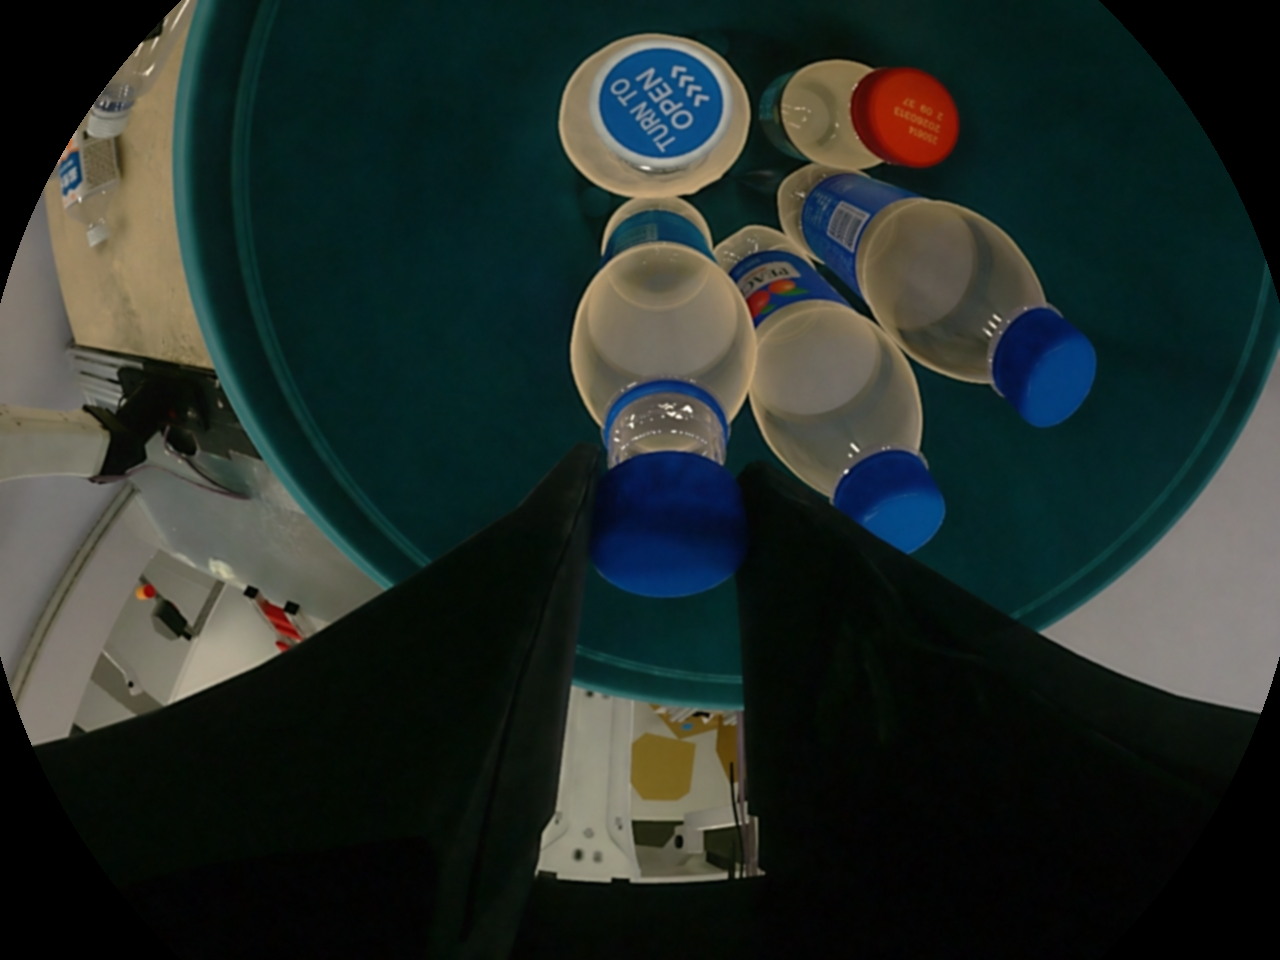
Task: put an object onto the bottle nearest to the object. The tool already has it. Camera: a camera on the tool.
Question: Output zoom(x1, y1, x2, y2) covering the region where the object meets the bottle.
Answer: zoom(550, 390, 760, 600)
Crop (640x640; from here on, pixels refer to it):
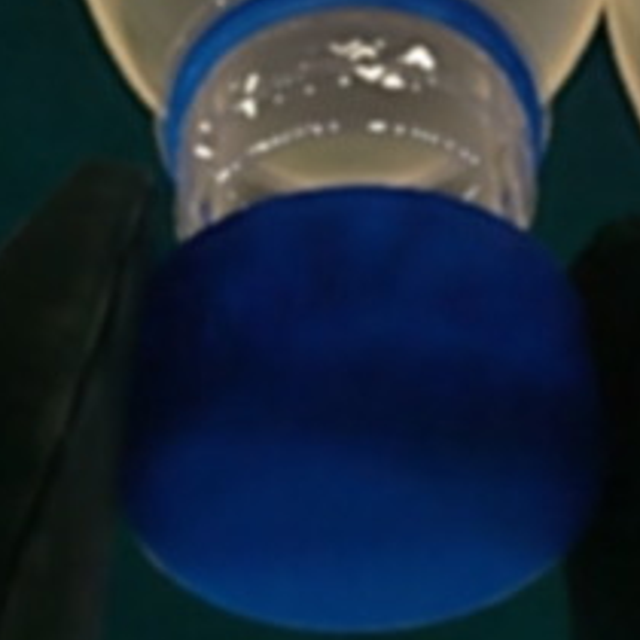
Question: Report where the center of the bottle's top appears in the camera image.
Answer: (358, 253)
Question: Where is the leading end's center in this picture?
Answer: (355, 357)
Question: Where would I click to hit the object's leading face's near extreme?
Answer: (350, 181)
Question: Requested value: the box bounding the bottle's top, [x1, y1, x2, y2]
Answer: [188, 118, 524, 368]
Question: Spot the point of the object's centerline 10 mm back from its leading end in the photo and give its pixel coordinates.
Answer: (361, 478)
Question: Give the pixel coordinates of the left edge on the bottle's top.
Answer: (188, 259)
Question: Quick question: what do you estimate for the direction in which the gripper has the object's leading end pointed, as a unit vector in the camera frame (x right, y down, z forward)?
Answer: [0.00, -0.70, 0.72]
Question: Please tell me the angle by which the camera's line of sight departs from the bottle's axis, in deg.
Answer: 42°
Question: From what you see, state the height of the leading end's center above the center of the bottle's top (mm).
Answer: 12 mm
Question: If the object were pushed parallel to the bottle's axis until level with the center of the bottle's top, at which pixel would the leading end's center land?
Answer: (352, 232)
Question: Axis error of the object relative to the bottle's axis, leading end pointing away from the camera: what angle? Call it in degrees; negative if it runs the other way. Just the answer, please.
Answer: -1
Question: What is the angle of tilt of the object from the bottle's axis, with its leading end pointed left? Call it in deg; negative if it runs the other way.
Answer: 1
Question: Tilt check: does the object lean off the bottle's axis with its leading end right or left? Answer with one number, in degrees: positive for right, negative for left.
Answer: -1
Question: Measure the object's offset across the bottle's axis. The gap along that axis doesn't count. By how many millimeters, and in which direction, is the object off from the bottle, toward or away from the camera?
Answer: 2 mm toward the camera
